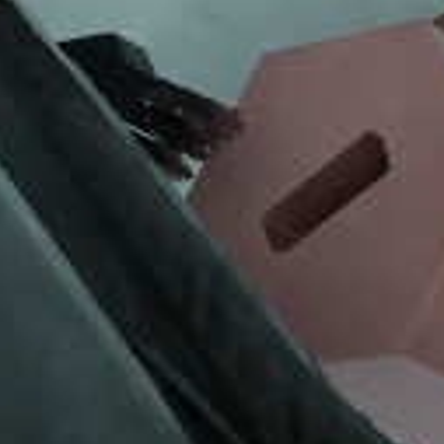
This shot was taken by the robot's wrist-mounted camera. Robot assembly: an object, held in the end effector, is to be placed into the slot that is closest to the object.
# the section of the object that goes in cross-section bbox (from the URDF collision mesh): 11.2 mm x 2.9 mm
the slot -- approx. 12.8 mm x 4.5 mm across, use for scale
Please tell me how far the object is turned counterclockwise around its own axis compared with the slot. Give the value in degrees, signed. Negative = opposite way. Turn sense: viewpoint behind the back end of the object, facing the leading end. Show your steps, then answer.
Across its leading end, its midline runs from (149, 199) to (248, 121)
Matched to the slot, that would run from (150, 200) to (248, 119)
So it's rolled about 2° clockwise
Answer: -2

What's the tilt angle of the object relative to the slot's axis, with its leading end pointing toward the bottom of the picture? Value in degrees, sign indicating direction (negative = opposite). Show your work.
Leading end at (198, 160)
10 mm back along its center line: (119, 122)
If it were straight, that would be at (118, 118)
The difference has a component of 3.5 px toward the bottom of the picture
At about 12.83 px/mm, that's 3.5 / 12.83 = 0.3 mm
Its back end leans asin(0.3 / 10) = 2° that way, so its leading end points toward the top of the picture
Answer: -2

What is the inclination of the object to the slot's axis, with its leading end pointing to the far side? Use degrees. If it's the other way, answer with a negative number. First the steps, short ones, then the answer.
If it were straight, the object would be seen about 45° from end-on
It's seen about 43° from end-on
Its back end leans 45 - 43 = 2° to the near side, so its leading end points to the far side
Answer: +2

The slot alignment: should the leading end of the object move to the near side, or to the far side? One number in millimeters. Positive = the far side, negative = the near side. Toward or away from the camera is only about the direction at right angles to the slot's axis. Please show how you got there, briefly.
Leading end at (198, 160), slot at (326, 192)
Gap along the axis ≈ 5.7 mm
Pushed straight in, it lands at (241, 183)
Its miss has a component of 78.7 px to the far side
Scale that way ≈ 9.12 px/mm
Offset = 78.7 / 9.12 = 8.6 mm
Answer: -8.6

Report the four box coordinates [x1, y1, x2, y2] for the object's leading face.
[146, 114, 250, 207]

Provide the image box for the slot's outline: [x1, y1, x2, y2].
[258, 124, 395, 260]

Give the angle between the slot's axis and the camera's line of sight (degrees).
42 degrees

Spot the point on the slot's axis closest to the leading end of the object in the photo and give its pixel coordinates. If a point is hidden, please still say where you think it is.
(283, 168)
